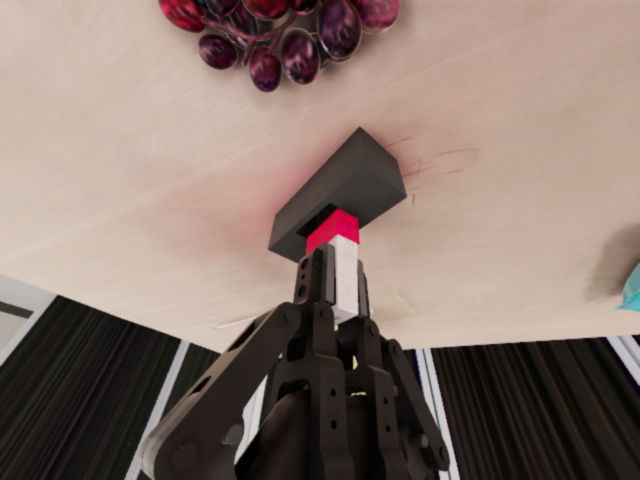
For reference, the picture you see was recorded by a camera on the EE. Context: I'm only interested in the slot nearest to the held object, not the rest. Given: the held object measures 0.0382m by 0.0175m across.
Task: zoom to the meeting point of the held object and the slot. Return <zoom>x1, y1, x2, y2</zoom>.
<zoom>290, 180, 410, 300</zoom>
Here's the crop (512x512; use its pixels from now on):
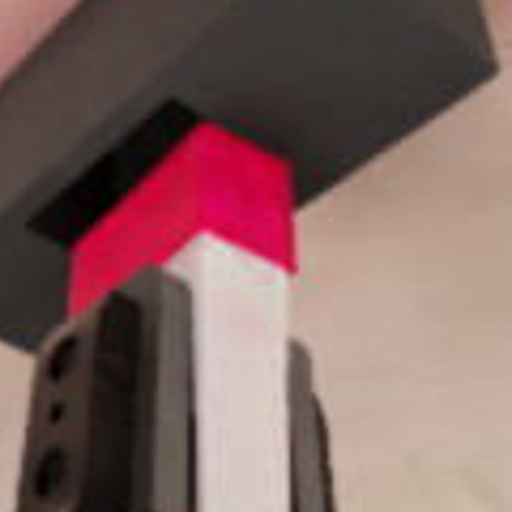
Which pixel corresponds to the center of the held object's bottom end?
(177, 207)
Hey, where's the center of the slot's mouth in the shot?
(137, 192)
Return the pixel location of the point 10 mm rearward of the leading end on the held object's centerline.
(176, 255)
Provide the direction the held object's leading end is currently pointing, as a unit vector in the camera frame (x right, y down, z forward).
[0.05, -0.79, 0.61]
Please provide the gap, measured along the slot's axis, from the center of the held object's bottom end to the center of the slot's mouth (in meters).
0.0031
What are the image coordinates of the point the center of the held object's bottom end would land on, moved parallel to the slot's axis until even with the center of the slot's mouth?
(177, 193)
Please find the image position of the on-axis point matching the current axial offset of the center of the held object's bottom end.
(136, 206)
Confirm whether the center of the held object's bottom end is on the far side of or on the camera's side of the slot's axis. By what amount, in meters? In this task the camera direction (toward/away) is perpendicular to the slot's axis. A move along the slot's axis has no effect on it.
0.0001 m to the camera's side
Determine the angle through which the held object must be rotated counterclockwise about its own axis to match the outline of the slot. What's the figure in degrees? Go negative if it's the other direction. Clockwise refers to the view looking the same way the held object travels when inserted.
-6
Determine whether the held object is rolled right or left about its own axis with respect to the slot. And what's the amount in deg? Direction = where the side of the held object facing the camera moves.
6° left
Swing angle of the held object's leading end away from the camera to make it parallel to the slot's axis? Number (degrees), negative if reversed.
1
